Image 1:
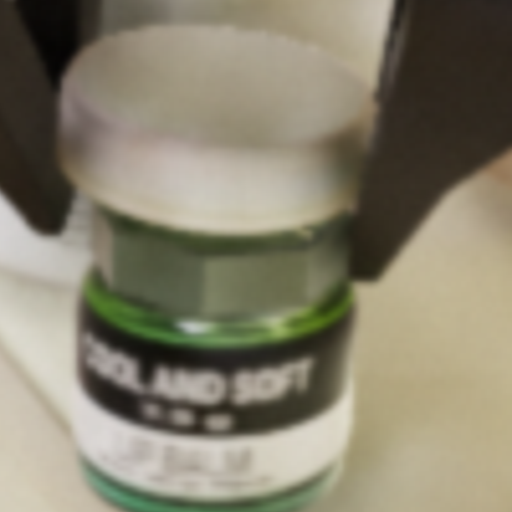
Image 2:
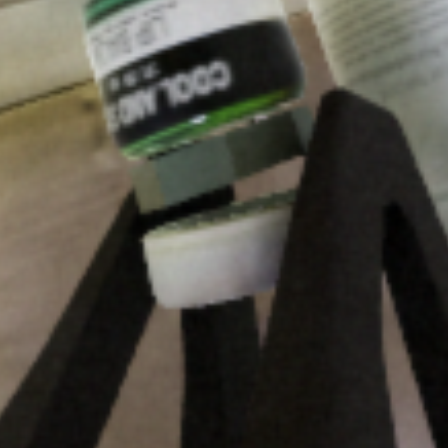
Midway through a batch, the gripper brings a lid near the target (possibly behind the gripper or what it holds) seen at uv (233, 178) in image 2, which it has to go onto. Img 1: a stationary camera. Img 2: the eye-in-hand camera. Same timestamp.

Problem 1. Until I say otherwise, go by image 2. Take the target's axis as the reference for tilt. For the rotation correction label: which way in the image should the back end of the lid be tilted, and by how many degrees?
Right, 5.3°
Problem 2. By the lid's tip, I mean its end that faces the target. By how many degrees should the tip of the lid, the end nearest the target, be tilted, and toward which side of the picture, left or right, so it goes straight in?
5.3° to the left
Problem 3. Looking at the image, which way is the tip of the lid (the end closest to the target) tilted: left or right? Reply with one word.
right
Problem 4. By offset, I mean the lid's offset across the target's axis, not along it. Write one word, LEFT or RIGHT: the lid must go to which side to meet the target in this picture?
LEFT
